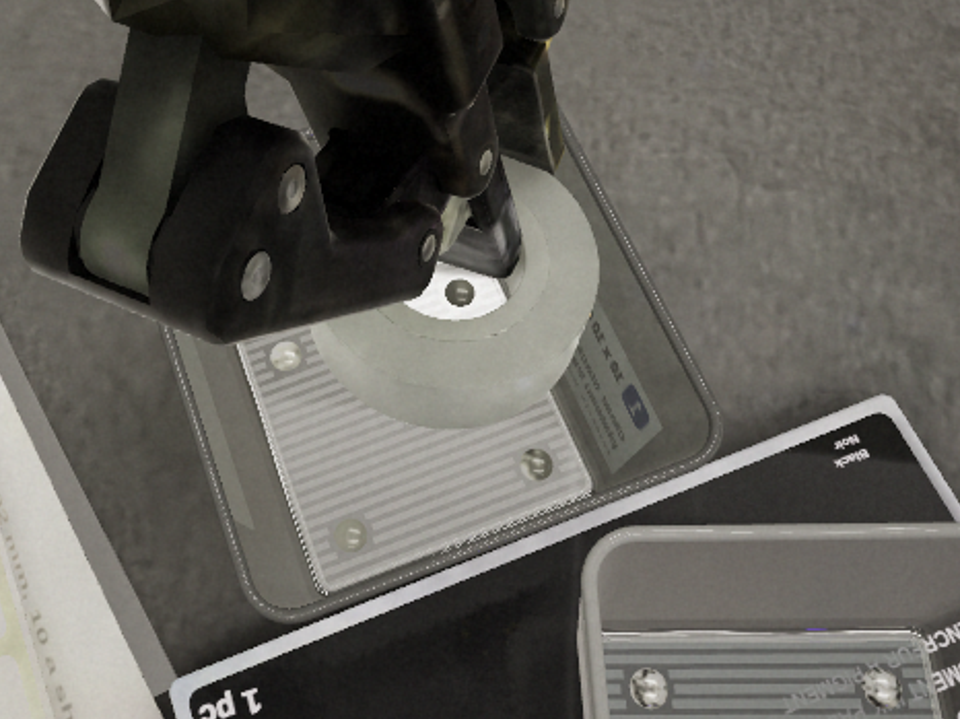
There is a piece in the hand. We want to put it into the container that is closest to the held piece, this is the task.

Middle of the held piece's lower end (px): (443,302)
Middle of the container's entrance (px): (408,311)
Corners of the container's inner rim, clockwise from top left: (127,196), (525,58), (729,443), (262,623)
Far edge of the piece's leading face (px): (446,189)
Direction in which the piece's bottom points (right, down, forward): [0.01, 0.52, 0.86]
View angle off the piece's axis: 28.4 degrees
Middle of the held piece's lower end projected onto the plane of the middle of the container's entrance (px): (441,318)
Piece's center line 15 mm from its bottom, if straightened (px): (445,272)
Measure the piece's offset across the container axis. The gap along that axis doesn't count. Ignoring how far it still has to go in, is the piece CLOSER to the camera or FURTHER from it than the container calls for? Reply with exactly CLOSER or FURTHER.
CLOSER
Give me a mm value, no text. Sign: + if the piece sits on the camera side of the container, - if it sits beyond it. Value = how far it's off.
1.2
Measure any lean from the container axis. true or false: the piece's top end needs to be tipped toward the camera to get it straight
true
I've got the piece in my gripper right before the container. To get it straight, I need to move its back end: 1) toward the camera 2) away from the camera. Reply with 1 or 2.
1
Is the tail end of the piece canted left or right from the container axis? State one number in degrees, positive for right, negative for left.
2.5
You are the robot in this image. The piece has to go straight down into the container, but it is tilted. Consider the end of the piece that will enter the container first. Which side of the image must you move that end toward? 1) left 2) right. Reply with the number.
2
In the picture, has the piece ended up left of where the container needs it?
No
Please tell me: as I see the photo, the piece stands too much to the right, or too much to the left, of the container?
Too much to the right
